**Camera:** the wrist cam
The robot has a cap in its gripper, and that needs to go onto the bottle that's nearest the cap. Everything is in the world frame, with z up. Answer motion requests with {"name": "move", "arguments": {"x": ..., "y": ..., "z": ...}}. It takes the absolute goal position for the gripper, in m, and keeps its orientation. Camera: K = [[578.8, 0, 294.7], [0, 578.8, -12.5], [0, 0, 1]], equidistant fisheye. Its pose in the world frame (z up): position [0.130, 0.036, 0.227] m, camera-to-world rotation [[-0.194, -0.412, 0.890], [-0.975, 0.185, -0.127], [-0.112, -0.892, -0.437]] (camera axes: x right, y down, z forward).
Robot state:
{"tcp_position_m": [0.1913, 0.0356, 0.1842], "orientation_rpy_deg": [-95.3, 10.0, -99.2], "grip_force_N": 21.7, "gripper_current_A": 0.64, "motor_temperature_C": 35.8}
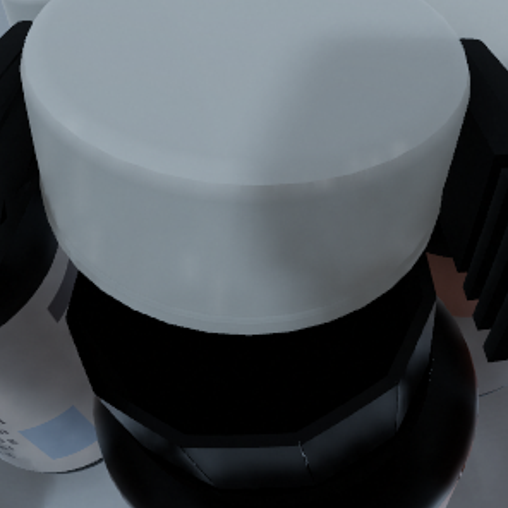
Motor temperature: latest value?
35.8 C
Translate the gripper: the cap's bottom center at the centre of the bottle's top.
{"name": "move", "arguments": {"x": 0.1785, "y": 0.0380, "z": 0.1782}}
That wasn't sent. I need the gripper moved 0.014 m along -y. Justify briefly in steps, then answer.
Now at [0.1913, 0.0356, 0.1842]
Move by [0.0000, -0.0140, 0.0000]
x: 0.1913 + 0.0000 = 0.1913
y: 0.0356 - 0.0140 = 0.0216
z: 0.1842 + 0.0000 = 0.1842
So: {"name": "move", "arguments": {"x": 0.1913, "y": 0.0216, "z": 0.1842}}
